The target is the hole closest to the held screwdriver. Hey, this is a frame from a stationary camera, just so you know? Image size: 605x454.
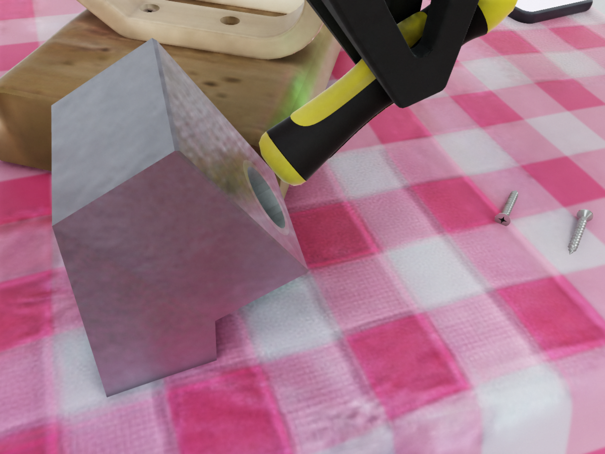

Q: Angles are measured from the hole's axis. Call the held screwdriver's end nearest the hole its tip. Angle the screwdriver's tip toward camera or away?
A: away
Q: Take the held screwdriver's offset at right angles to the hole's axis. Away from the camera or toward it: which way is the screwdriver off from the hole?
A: away
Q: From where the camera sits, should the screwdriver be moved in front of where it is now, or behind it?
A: in front
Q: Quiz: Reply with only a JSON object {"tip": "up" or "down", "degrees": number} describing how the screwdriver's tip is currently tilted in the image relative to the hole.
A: {"tip": "down", "degrees": 9}
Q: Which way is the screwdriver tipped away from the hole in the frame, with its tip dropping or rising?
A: dropping
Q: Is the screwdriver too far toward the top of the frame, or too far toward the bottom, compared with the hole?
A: Too far toward the top
